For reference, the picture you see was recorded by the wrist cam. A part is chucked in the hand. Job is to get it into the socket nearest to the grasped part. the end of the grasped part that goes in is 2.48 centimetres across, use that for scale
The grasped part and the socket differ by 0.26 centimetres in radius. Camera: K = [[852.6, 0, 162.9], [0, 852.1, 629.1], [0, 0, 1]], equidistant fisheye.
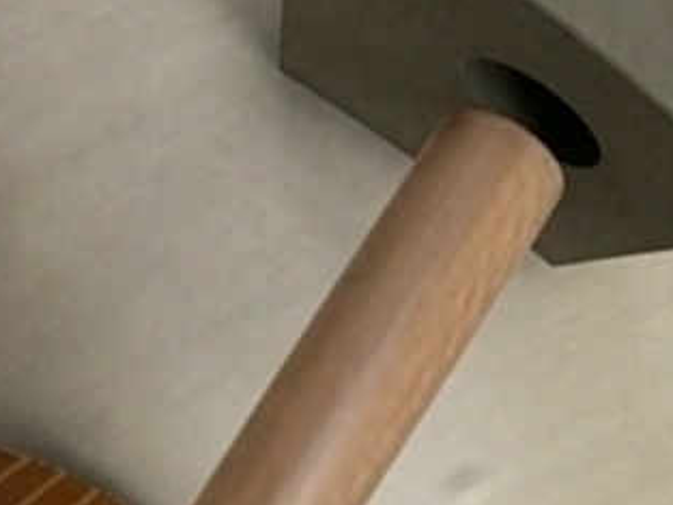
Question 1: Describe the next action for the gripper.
Swing the part's tail end 3° left and 8° to the far side, pivoting on its leading end. Then push it straight in.
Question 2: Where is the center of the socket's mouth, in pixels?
(528, 113)
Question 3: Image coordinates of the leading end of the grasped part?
(506, 149)
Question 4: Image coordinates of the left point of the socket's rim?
(458, 65)
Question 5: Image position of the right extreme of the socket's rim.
(597, 165)
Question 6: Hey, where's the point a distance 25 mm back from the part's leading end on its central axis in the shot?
(440, 254)
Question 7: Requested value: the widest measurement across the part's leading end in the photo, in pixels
138 px
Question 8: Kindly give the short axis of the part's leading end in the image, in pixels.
58 px
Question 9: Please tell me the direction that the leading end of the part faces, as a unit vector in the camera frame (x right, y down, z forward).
[0.53, -0.82, -0.21]
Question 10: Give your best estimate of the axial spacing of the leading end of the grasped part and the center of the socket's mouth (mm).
8.0 mm
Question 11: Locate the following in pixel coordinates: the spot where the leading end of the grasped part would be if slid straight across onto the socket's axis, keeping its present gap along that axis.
(506, 145)
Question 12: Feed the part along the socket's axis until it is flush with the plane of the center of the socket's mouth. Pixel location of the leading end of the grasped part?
(529, 118)
